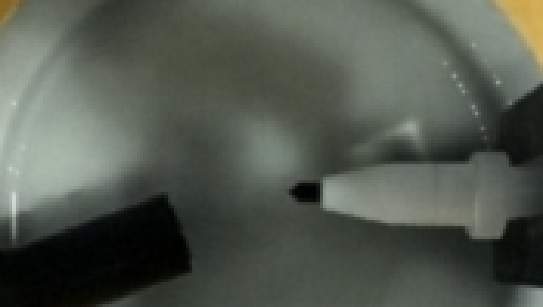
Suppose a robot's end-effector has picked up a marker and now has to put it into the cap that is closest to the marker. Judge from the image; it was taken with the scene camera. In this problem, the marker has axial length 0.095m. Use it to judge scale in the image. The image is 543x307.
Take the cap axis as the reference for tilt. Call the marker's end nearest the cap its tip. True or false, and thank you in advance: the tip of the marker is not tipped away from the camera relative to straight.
False

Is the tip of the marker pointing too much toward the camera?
No

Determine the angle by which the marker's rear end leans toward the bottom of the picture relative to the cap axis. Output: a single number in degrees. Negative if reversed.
21.5

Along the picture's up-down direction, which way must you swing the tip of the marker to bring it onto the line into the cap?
Downward
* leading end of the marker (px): (286, 192)
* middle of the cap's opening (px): (181, 231)
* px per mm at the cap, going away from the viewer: 0.4
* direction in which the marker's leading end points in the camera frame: [-0.99, -0.02, 0.11]
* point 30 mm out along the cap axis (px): (428, 138)
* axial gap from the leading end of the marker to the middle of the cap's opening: 13.1 mm
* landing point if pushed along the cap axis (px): (182, 231)
